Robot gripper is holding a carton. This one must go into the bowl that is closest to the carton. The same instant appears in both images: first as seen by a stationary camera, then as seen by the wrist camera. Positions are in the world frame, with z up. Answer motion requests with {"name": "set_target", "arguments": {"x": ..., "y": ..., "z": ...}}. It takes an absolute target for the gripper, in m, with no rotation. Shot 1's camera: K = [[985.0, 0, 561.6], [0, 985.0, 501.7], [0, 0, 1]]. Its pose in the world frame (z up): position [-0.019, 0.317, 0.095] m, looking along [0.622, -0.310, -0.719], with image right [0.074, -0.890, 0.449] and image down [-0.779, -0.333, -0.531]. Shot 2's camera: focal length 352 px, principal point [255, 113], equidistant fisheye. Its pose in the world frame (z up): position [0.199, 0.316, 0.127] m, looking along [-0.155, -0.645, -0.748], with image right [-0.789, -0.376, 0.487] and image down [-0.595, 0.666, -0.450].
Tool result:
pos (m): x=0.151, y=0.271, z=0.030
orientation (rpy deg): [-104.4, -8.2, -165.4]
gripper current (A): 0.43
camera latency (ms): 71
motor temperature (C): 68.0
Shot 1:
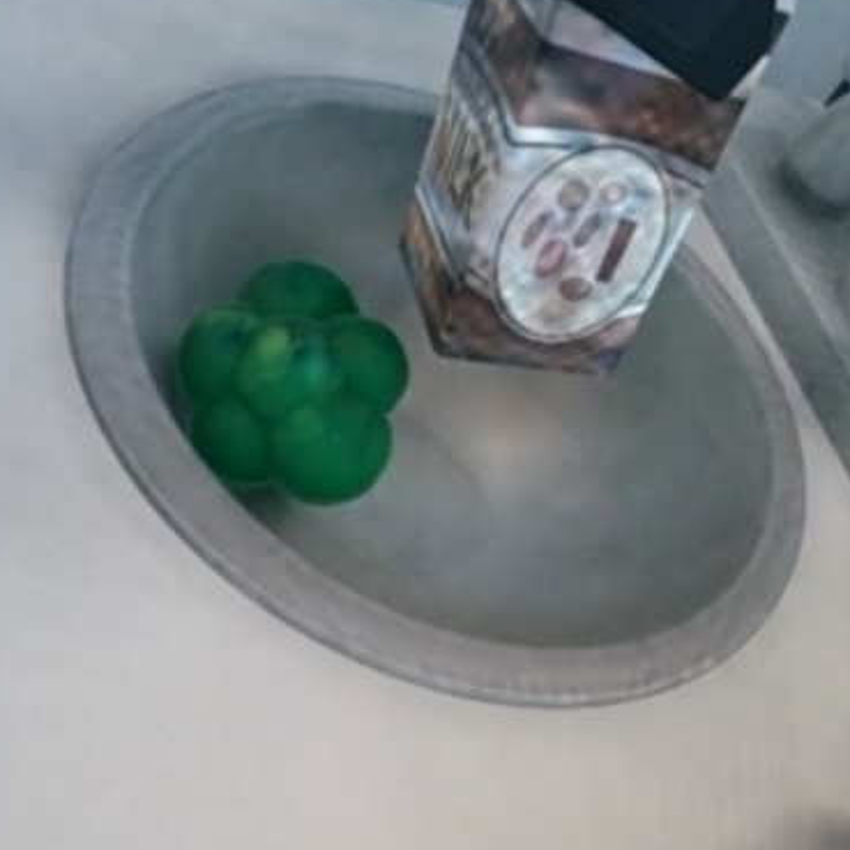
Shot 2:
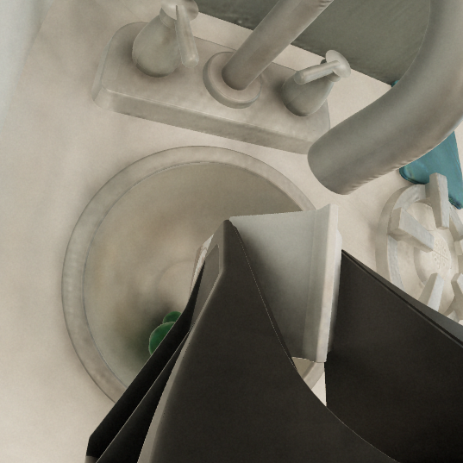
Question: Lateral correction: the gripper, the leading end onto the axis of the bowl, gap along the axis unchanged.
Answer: {"name": "set_target", "arguments": {"x": 0.150, "y": 0.270, "z": 0.030}}

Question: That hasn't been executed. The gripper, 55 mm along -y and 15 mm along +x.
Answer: {"name": "set_target", "arguments": {"x": 0.166, "y": 0.216, "z": 0.030}}
